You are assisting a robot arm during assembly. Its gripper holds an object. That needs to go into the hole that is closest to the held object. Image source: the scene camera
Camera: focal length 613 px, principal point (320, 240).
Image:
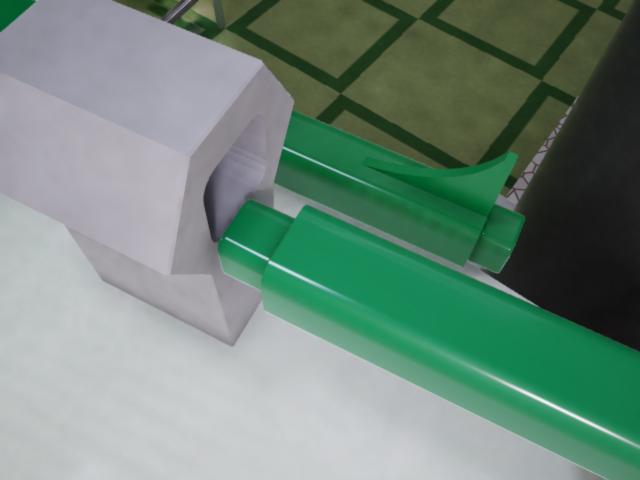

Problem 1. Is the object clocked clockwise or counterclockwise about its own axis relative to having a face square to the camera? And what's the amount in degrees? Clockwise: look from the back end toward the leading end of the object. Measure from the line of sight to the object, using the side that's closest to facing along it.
clockwise, 24°

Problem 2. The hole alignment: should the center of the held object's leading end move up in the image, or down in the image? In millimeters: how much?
up, 12.2 mm

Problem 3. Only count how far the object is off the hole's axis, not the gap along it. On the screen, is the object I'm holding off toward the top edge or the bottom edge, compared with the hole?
bottom

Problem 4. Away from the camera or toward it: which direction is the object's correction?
Toward the camera.

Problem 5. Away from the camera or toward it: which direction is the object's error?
Away from the camera.

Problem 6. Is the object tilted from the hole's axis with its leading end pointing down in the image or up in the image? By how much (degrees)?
0°

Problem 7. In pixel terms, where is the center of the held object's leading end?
(235, 235)

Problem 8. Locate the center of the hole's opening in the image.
(238, 179)

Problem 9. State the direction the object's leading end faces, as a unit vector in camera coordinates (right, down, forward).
[-0.89, -0.41, 0.20]

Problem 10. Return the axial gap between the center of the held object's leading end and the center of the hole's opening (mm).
2.3 mm

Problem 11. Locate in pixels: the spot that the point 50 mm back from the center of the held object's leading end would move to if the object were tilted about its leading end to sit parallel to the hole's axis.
(425, 324)

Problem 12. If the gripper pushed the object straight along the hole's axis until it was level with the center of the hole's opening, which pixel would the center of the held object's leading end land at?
(227, 231)
